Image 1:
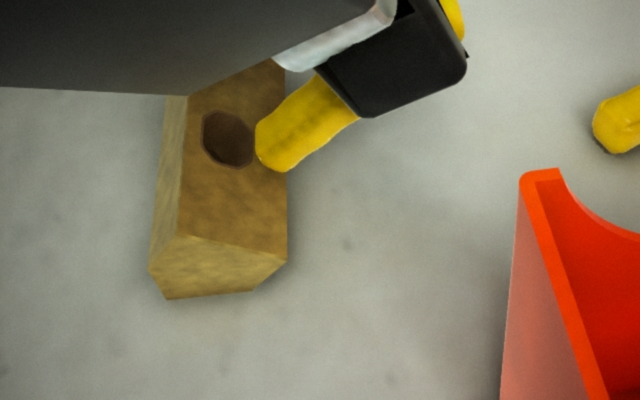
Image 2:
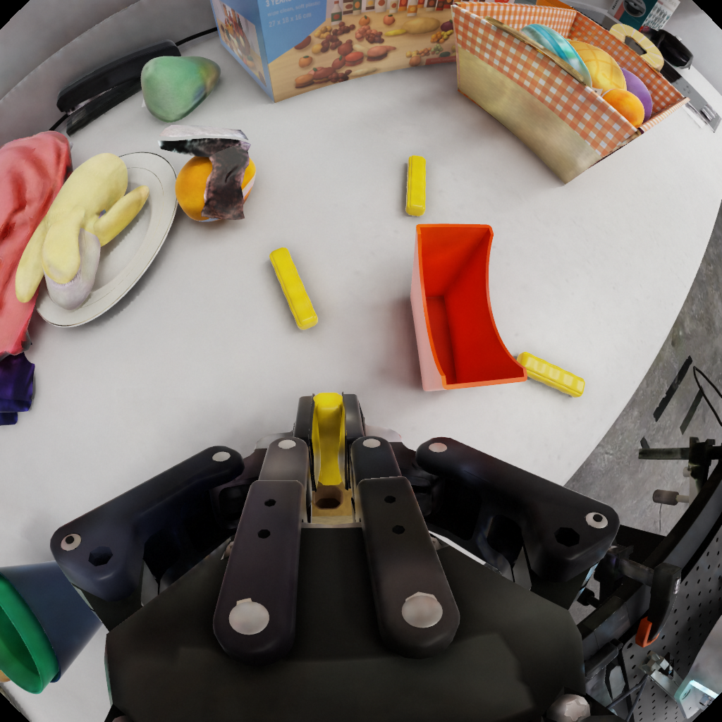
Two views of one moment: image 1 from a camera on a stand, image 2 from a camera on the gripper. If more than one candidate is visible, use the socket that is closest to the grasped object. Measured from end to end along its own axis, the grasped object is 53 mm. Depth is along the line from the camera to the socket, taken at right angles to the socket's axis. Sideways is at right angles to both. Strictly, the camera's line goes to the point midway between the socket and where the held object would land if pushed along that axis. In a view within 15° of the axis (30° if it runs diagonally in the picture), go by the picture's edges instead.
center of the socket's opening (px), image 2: (327, 497)
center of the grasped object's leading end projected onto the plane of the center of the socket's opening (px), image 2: (331, 481)
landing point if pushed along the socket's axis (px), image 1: (263, 157)
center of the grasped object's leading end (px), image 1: (269, 150)
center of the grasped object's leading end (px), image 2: (331, 478)
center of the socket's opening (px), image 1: (227, 139)
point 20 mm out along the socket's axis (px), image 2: (327, 479)
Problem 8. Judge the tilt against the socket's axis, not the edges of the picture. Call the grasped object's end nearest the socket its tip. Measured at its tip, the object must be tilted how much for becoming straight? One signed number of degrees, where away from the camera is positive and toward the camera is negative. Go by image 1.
+5°
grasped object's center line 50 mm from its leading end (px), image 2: (328, 404)
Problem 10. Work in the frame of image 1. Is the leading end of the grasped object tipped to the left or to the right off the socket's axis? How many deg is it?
left, 7 deg
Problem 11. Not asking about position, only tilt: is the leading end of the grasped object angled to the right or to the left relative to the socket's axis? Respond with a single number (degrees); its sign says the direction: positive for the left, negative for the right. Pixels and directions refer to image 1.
7
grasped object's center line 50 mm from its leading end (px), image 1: (436, 15)
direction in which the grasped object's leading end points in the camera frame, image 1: [-0.65, 0.43, 0.63]
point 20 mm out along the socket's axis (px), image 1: (268, 87)
